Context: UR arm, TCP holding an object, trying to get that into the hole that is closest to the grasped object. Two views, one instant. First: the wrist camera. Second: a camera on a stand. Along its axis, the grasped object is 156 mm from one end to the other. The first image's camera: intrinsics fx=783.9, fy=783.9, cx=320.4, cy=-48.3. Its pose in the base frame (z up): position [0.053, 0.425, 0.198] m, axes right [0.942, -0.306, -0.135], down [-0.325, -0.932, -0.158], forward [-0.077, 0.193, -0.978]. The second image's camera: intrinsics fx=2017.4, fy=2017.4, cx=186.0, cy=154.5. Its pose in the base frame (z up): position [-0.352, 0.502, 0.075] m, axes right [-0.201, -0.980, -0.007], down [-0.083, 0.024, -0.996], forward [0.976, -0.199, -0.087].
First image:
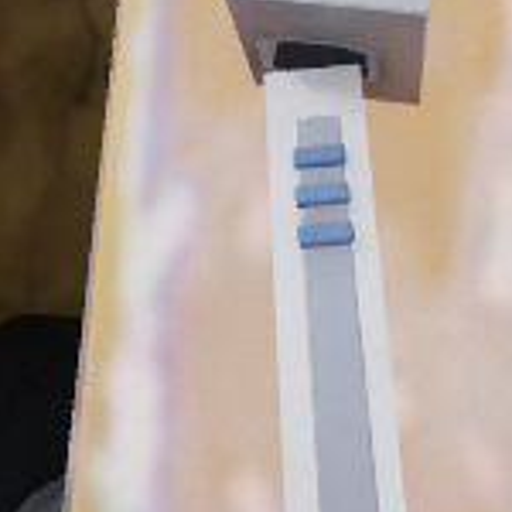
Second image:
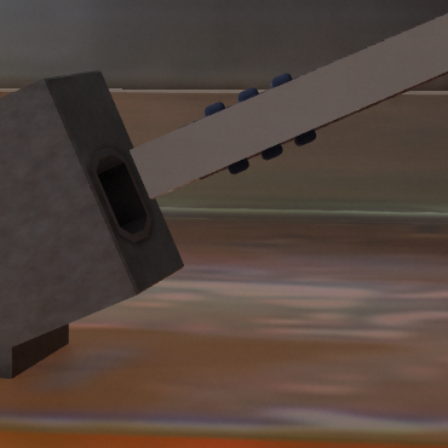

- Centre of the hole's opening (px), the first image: (317, 60)
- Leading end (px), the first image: (313, 79)
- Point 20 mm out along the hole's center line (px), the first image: (301, 153)
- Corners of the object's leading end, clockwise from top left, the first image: (264, 73), (359, 64), (360, 84), (270, 93)
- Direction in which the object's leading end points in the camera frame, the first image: [-0.08, -0.84, 0.54]
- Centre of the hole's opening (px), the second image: (122, 194)
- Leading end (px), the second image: (141, 175)
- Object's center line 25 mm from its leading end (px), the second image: (259, 124)
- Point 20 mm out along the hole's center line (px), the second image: (214, 154)
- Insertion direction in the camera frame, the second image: [-0.89, 0.39, 0.24]
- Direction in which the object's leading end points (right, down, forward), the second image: [-0.92, 0.39, 0.00]
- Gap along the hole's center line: 5.0 mm
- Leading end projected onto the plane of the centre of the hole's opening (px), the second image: (118, 185)
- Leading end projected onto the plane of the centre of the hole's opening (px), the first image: (317, 57)

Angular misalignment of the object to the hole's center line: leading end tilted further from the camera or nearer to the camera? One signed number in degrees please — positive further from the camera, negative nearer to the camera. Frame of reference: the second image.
-14

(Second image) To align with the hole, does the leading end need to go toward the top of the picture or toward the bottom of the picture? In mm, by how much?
Down, 1.9 mm

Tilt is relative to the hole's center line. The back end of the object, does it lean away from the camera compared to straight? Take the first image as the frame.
No

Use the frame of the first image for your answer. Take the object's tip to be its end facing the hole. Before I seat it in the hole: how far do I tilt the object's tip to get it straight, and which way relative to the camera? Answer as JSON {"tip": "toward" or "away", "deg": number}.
{"tip": "toward", "deg": 2}
